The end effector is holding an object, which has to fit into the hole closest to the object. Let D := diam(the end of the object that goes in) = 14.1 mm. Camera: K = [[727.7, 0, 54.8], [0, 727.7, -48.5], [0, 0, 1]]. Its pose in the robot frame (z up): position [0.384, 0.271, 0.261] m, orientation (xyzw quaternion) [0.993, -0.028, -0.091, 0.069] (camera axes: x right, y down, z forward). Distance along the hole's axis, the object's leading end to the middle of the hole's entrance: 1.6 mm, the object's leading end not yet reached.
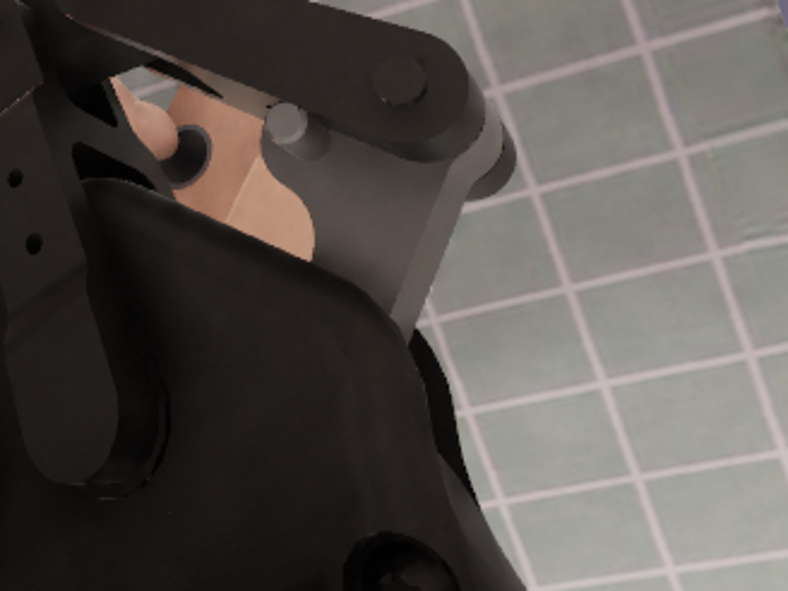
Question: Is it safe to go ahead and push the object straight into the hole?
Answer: No. Shift the object 4.0 mm nearer to the camera. Then slide it straight in.
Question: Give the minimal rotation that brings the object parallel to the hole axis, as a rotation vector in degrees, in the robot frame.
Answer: [1, 0, 0]
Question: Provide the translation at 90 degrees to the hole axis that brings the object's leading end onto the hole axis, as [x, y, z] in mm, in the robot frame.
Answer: [2.6, -0.3, 3.0]
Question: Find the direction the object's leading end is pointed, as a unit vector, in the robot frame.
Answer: [0.53, -0.68, -0.50]
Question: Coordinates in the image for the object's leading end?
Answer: (170, 148)
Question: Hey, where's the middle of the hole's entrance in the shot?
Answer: (182, 156)
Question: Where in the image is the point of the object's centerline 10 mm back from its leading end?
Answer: (148, 131)
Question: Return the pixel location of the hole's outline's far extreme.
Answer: (165, 143)
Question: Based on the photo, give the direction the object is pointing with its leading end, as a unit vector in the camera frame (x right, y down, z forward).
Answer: [0.66, 0.58, 0.48]
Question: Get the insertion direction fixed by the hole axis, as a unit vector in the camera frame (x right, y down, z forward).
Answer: [0.66, 0.57, 0.49]
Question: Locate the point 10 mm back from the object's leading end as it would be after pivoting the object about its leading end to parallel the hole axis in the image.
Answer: (148, 132)
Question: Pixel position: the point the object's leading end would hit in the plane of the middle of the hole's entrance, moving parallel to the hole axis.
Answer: (173, 150)
